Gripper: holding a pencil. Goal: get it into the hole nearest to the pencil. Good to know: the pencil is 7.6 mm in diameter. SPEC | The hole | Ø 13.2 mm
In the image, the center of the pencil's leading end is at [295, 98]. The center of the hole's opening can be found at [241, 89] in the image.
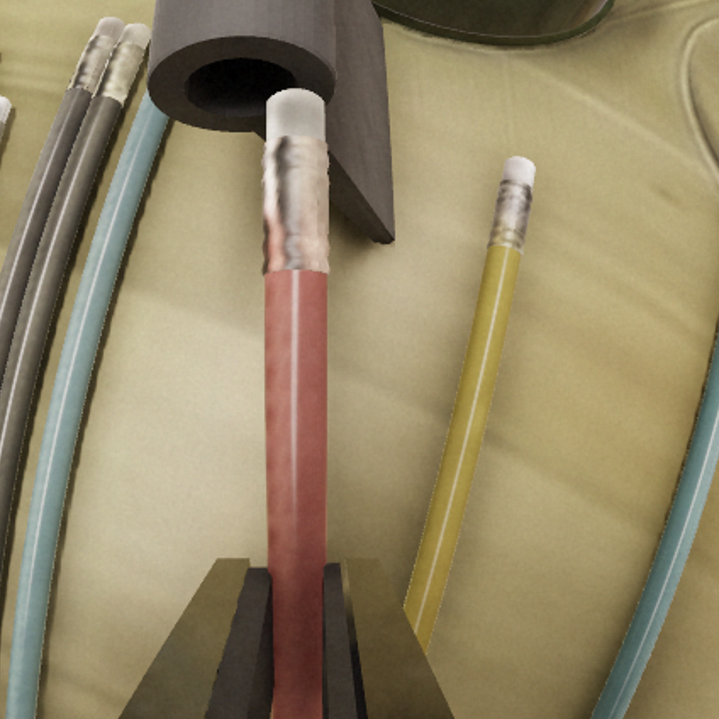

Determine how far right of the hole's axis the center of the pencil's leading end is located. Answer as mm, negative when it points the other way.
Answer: 6.3
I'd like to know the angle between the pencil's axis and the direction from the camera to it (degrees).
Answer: 63°
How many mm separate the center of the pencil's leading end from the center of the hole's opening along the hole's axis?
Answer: 1.2 mm
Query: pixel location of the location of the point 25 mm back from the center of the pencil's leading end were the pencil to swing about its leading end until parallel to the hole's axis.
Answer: [296, 287]
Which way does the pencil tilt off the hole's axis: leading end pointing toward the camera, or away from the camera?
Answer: Toward
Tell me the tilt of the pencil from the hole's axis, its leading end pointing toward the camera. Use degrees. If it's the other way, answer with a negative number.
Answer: 6
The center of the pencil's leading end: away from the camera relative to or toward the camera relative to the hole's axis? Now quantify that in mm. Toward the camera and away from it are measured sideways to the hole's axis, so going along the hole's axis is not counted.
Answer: Away, 0.2 mm
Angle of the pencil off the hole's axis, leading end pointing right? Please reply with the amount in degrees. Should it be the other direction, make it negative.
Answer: 0
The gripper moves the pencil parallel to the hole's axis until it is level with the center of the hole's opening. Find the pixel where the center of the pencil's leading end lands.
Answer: [295, 90]
